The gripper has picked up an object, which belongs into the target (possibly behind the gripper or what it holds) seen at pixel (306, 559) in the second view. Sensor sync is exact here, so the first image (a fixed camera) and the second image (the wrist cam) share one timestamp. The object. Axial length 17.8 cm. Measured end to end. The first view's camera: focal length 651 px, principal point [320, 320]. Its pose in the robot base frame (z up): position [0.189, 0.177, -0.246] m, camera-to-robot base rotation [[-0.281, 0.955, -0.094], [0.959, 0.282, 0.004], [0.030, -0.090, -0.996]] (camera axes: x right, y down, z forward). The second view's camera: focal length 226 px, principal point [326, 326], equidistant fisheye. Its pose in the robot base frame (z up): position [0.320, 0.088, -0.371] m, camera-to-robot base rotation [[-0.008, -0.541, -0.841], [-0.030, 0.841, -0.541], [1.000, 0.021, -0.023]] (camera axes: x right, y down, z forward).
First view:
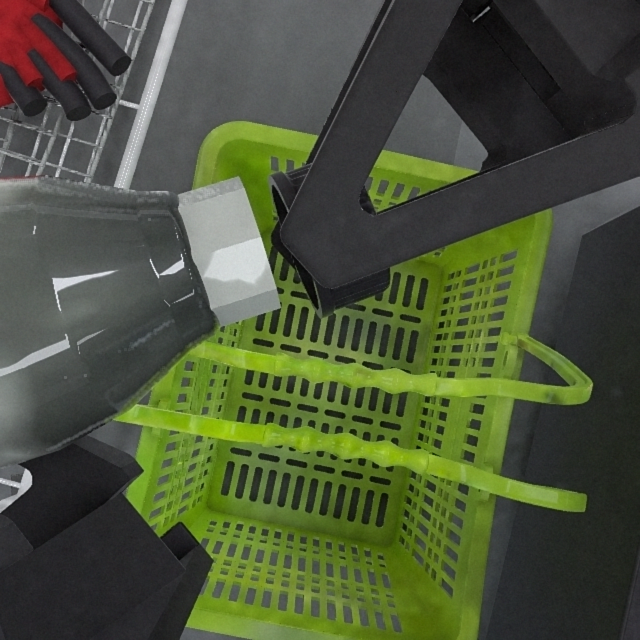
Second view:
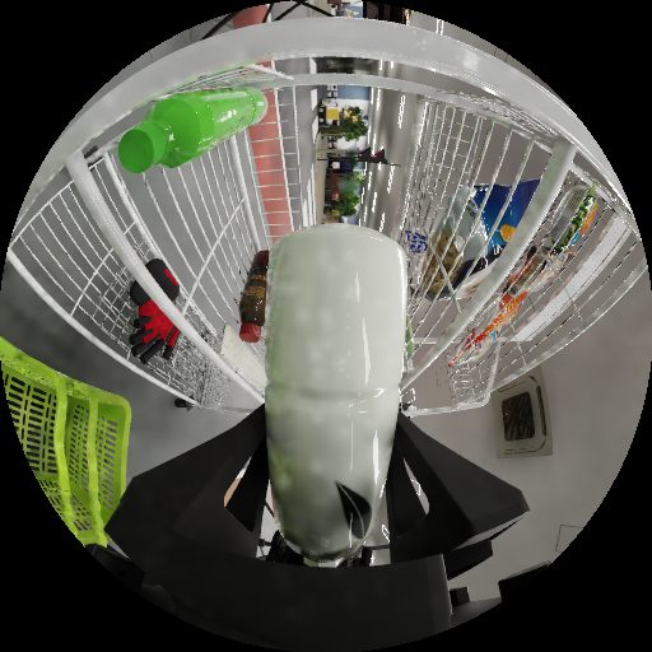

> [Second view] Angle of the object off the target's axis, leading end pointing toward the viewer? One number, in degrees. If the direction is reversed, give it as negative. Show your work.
Leading end at [322, 554]
50 mm back along its center line: [325, 511]
If it were straight, that would be at [325, 514]
The difference has a component of 3.8 px away from the viewer
At about 1.38 px/mm, that's 3.8 / 1.38 = 2.8 mm
Its back end leans asin(2.8 / 50) = 3° that way, so its leading end points toward the viewer
Answer: +3
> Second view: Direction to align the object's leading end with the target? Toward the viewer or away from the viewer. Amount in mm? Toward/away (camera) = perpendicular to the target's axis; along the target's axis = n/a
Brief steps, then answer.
The second view: leading end at [322, 554], target at [306, 559]
The first view: leading end at [260, 242], target at [295, 247]
Let g be the gap along the axis, d the offset away from the second view's camera, and s the offset to the right in the second view
s ≈ 10.4 mm
In the second view it looks 3.2 mm out along the axis: 0.44 g + 0.9 d - 0.06 s = 3.2
In the first view it looks 6.1 mm out along the axis: 1.0 g + 0.02 d - 0.08 s = 6.1
Solving: g = 6.9 mm, d = 0.9 mm
Answer: 0.9 mm toward
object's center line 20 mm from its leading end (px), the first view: [162, 272]
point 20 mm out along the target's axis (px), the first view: [207, 280]
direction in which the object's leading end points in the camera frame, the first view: [0.95, -0.30, 0.08]
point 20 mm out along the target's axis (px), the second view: [305, 547]
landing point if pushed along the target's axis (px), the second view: [322, 558]
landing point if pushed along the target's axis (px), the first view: [293, 230]
